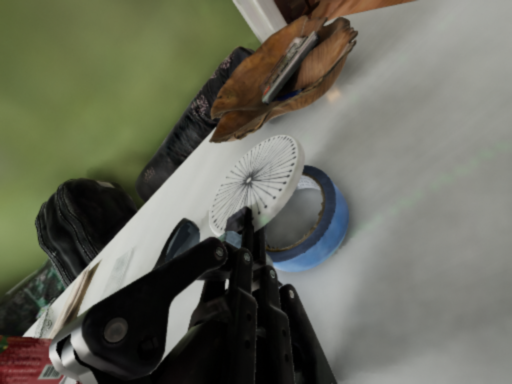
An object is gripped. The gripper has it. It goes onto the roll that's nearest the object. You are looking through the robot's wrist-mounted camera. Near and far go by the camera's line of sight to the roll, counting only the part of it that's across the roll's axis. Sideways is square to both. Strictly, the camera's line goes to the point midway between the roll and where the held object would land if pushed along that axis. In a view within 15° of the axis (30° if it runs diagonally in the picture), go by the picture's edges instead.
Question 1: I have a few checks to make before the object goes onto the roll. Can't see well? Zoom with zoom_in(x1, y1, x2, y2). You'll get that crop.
zoom_in(160, 90, 400, 330)
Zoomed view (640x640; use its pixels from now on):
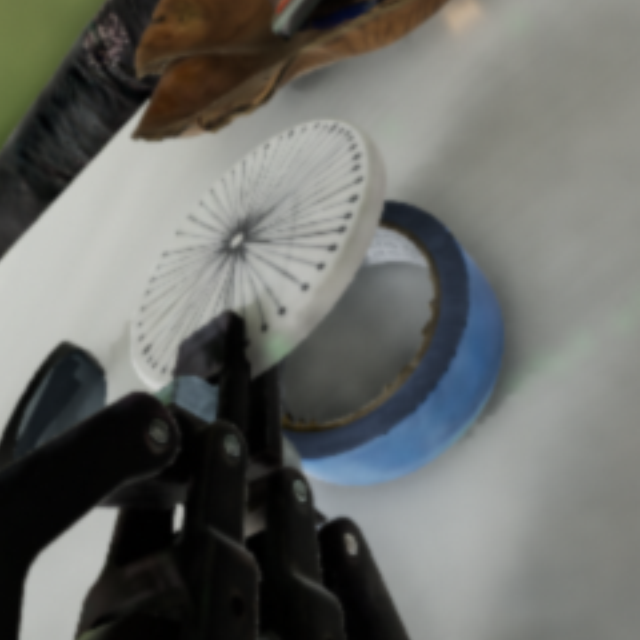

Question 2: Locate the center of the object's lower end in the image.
(252, 255)

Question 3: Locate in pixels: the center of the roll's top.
(326, 316)

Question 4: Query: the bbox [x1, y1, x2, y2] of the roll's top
[219, 199, 467, 460]

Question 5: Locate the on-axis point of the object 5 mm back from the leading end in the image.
(241, 246)

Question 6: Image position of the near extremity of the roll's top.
(427, 398)

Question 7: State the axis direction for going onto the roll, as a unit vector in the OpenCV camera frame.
[0.63, 0.51, 0.59]

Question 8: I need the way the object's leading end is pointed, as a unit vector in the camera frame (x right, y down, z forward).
[0.67, 0.56, 0.49]

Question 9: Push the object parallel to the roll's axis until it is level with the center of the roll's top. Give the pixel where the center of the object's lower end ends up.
(299, 294)

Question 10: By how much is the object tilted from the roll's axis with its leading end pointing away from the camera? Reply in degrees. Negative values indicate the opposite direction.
-7

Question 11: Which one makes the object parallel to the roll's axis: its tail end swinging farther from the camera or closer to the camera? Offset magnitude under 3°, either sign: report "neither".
closer

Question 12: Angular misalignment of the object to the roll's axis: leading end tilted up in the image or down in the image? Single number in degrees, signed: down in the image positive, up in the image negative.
1

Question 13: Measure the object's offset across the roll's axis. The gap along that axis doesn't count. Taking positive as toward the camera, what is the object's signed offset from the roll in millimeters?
-17 mm

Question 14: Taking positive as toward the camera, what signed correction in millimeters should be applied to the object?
+17 mm
